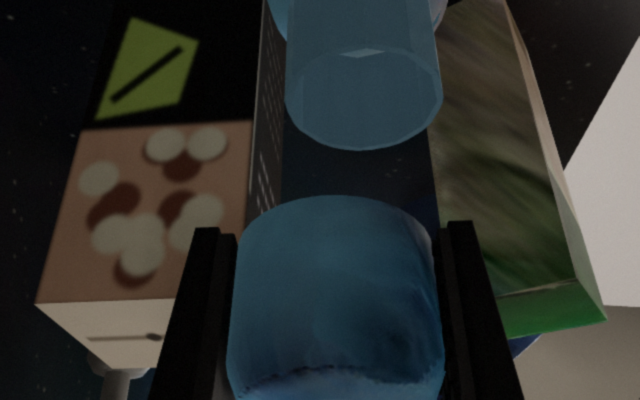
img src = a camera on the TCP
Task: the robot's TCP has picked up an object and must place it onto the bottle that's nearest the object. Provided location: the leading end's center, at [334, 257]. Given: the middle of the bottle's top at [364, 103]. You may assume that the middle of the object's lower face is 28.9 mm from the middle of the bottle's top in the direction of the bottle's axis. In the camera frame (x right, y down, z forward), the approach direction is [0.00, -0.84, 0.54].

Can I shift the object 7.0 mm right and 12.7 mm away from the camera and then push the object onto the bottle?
No. That move goes the wrong way. Swing the object's rear end 7° away from the camera, pivoting on its leading end. Move the object 7.0 mm right and 12.7 mm toward the camera. Then push it straight on.

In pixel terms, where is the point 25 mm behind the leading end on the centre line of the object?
[335, 376]

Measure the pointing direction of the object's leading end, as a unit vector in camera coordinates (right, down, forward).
[0.01, -0.77, 0.64]

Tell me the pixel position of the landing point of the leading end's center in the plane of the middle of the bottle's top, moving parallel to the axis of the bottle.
[332, 142]
